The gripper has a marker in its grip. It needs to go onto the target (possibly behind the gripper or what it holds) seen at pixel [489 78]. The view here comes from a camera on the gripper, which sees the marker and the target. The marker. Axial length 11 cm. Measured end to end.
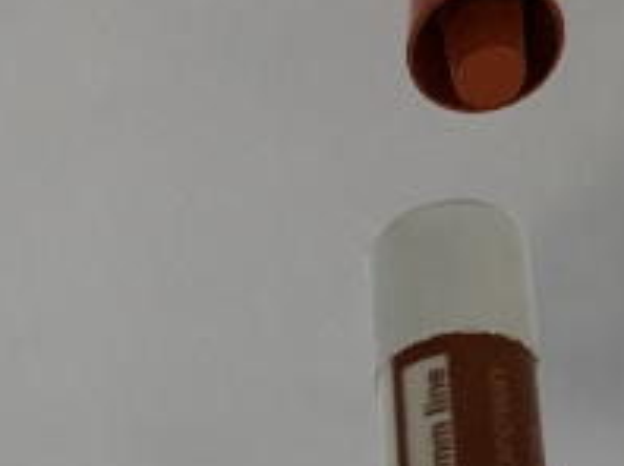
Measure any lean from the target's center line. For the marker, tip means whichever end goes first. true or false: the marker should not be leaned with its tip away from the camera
false

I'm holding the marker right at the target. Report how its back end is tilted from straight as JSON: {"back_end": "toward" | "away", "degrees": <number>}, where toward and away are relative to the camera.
{"back_end": "away", "degrees": 10}

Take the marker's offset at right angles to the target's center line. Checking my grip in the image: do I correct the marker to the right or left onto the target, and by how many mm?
Right, 7.2 mm
